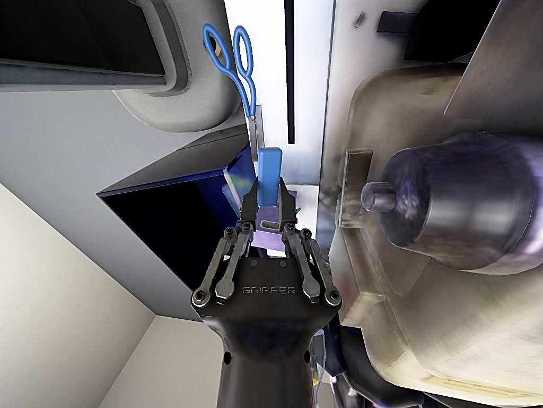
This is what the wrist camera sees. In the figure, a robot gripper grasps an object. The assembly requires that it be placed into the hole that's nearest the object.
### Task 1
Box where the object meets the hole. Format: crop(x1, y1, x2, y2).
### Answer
crop(200, 120, 350, 270)
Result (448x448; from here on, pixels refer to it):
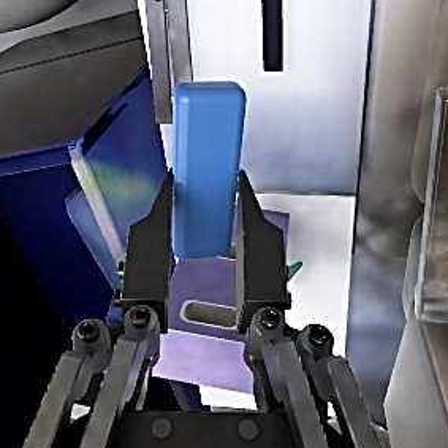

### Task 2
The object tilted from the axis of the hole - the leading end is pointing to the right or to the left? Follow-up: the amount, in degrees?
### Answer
1° right

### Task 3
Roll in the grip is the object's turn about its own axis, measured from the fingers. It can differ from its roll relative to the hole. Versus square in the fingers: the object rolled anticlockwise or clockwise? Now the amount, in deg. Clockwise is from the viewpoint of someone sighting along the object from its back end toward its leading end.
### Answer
13° anticlockwise

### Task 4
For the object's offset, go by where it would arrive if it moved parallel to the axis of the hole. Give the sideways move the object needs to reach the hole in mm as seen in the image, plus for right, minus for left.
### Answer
+6.7 mm

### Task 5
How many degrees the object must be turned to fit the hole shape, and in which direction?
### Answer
24° clockwise

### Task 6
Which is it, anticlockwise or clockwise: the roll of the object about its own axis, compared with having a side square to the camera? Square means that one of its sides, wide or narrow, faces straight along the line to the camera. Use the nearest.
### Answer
anticlockwise

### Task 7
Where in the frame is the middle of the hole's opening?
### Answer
(211, 314)

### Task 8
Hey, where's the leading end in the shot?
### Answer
(201, 253)

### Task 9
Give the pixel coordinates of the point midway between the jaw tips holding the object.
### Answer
(205, 170)

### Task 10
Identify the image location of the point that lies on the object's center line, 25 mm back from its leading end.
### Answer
(204, 200)

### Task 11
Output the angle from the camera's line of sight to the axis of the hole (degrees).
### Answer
46

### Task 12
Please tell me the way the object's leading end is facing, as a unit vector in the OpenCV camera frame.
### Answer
[-0.06, 0.78, 0.63]

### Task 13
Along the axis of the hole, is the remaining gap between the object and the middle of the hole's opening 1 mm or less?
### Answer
no

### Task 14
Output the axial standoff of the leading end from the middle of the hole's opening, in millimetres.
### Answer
33.2

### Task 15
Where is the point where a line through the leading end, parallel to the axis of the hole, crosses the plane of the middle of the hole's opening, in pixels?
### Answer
(196, 313)
